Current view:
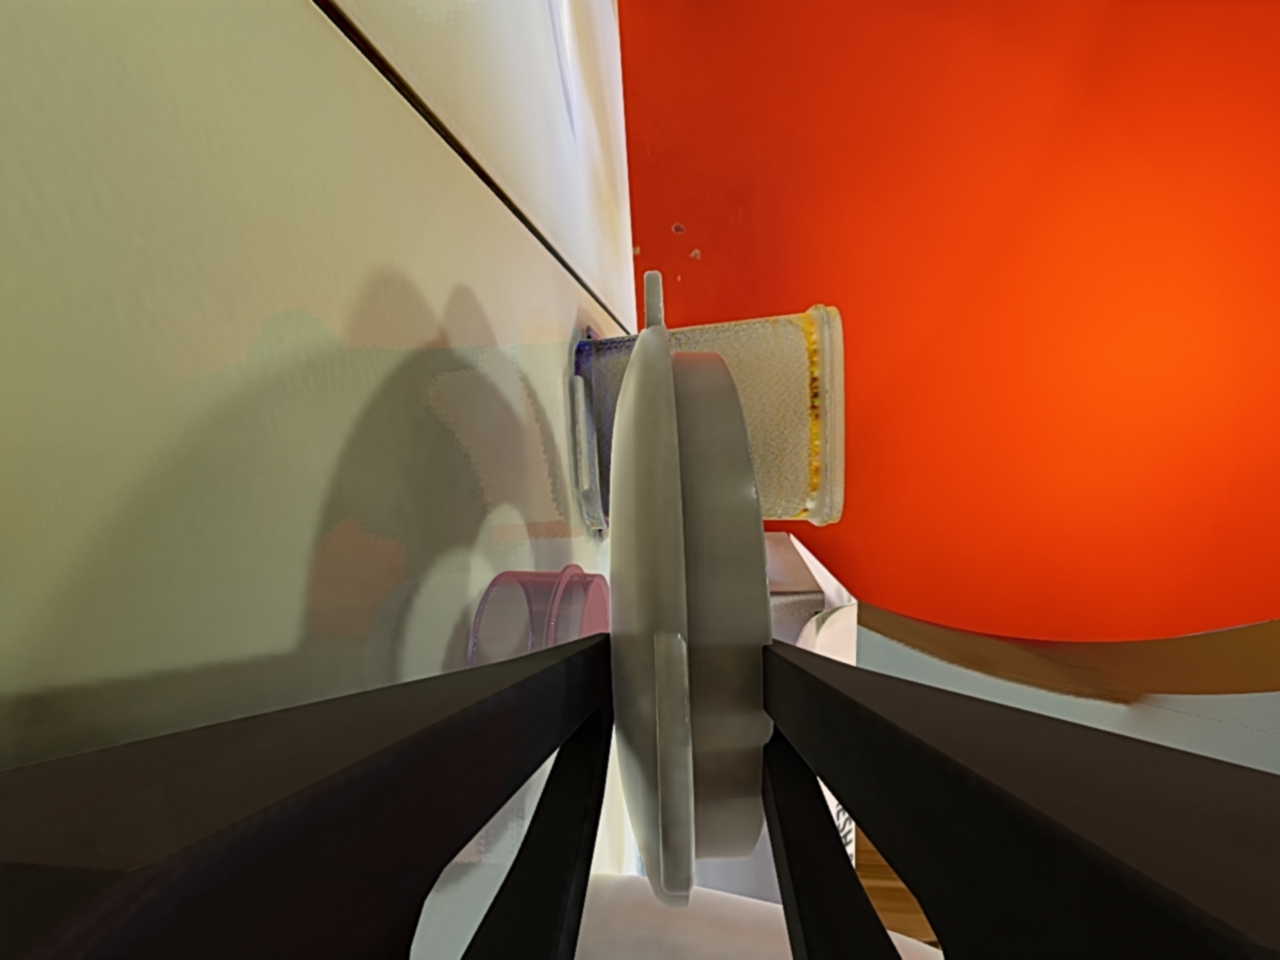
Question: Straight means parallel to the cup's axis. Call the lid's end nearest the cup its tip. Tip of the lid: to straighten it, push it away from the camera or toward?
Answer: Away
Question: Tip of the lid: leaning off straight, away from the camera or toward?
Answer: Toward
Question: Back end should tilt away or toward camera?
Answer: toward
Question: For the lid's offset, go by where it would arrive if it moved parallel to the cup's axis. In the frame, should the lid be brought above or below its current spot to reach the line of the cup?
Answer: Below
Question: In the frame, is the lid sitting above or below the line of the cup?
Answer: Above
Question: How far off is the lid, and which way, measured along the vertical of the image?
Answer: 18 mm toward the top
